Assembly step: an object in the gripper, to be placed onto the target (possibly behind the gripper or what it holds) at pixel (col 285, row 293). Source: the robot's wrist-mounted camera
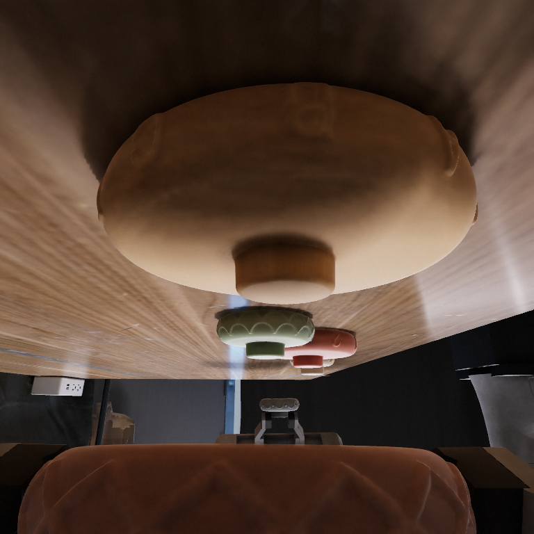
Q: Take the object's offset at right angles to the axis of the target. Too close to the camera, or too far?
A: Too close.
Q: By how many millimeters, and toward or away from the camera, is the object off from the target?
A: 11 mm toward the camera.
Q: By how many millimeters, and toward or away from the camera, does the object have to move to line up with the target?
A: 11 mm away from the camera.
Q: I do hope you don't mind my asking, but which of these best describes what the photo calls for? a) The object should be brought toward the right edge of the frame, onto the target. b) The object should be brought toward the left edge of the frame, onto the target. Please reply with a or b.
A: a
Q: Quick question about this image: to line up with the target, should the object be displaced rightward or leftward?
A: It should be displaced rightward.
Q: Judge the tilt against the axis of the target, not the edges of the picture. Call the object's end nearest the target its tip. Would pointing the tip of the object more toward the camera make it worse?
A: No
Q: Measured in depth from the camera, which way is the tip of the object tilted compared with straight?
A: Away from the camera
